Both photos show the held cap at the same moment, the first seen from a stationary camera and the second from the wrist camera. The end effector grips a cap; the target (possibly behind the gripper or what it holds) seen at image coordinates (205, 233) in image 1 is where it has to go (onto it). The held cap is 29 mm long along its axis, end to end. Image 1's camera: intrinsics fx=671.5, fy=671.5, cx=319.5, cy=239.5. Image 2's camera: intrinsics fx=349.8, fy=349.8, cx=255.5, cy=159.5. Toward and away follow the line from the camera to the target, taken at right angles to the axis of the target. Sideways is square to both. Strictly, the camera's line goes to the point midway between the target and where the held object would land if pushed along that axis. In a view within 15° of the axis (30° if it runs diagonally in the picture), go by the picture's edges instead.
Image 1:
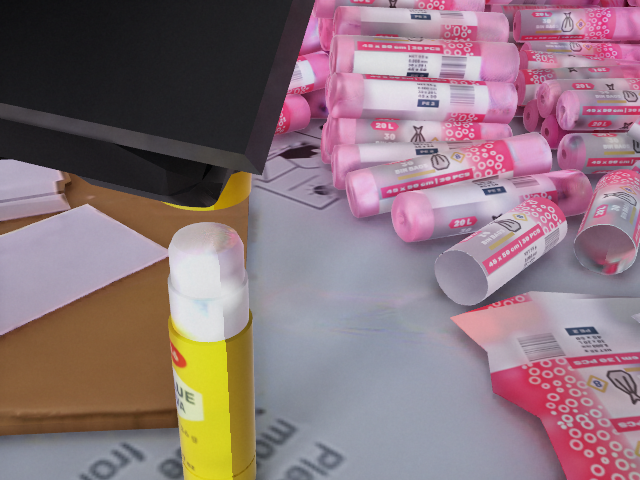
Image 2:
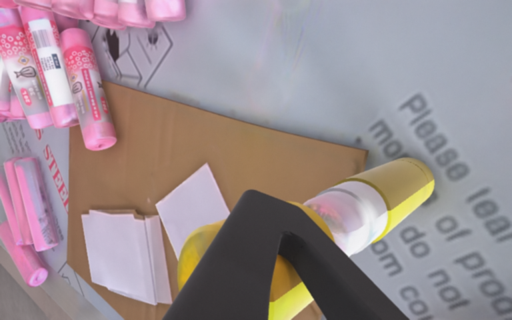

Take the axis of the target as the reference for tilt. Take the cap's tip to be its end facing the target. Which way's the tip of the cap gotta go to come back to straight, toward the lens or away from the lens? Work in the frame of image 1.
Toward
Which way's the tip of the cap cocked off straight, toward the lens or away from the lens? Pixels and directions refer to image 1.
Away
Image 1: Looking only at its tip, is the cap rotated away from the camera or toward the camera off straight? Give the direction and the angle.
Away from the camera, 2°
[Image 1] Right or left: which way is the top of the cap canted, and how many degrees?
Right, 3 degrees
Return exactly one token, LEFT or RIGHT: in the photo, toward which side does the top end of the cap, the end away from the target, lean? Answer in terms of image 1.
RIGHT
